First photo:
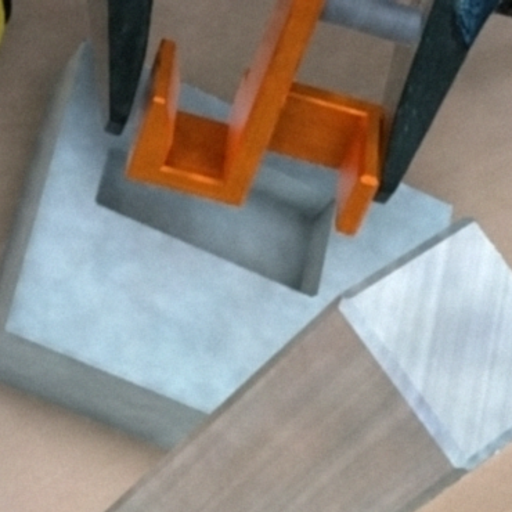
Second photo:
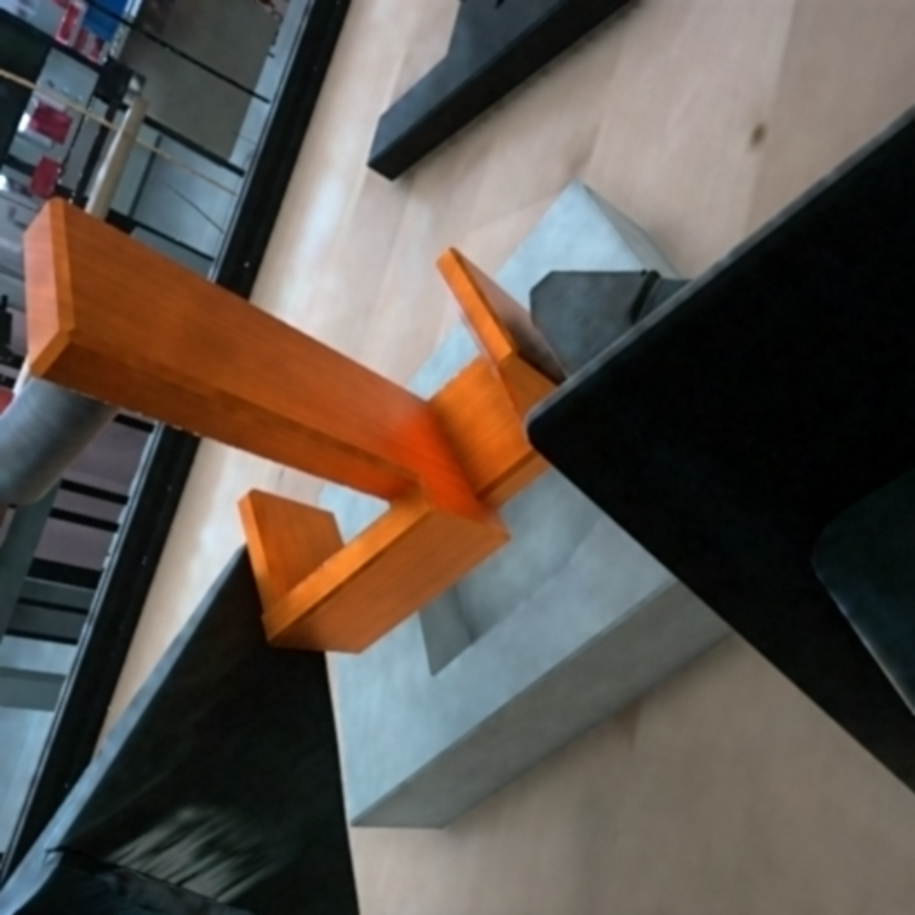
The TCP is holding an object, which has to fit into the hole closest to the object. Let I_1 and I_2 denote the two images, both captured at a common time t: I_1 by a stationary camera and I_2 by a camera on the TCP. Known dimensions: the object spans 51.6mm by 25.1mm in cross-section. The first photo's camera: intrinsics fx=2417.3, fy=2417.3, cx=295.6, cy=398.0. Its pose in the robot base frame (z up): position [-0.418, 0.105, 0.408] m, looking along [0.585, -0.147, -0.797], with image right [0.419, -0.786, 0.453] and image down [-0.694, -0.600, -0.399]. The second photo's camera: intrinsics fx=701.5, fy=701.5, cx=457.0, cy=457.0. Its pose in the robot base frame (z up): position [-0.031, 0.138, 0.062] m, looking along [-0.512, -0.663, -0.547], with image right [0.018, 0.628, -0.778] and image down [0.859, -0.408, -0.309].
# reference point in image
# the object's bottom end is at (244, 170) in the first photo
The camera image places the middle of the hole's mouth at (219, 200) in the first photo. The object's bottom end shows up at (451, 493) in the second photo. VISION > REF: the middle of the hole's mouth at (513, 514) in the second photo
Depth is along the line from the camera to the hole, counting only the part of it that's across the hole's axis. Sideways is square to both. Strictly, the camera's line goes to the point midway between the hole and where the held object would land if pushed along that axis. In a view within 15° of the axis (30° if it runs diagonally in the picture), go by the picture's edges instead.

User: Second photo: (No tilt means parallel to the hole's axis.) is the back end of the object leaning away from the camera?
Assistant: no
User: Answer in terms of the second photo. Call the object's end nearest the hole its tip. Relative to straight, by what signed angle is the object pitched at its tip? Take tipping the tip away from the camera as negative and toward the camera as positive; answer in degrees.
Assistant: -17°
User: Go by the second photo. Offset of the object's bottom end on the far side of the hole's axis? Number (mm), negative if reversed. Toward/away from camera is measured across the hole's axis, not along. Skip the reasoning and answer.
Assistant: -0.4
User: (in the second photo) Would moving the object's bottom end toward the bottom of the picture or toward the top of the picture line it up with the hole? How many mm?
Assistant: up, 0.3 mm
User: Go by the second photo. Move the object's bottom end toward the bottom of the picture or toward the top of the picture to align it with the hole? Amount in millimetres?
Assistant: up, 0.3 mm
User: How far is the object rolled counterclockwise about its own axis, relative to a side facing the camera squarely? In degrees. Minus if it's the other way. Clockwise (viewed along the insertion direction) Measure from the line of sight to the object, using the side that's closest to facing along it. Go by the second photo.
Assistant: -35
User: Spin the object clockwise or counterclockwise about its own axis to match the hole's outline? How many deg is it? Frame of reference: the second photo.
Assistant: clockwise, 2°
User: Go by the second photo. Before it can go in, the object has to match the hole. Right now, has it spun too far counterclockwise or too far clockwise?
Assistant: counterclockwise
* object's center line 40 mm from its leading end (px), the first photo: (299, 35)
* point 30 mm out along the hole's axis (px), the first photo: (279, 134)
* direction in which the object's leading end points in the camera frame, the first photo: [-0.29, 0.63, 0.72]
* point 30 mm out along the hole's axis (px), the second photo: (353, 456)
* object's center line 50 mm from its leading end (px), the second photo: (143, 368)
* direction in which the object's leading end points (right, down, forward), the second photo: [0.58, 0.28, 0.76]
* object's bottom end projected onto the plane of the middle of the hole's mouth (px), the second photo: (514, 516)
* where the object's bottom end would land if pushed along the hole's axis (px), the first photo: (219, 198)
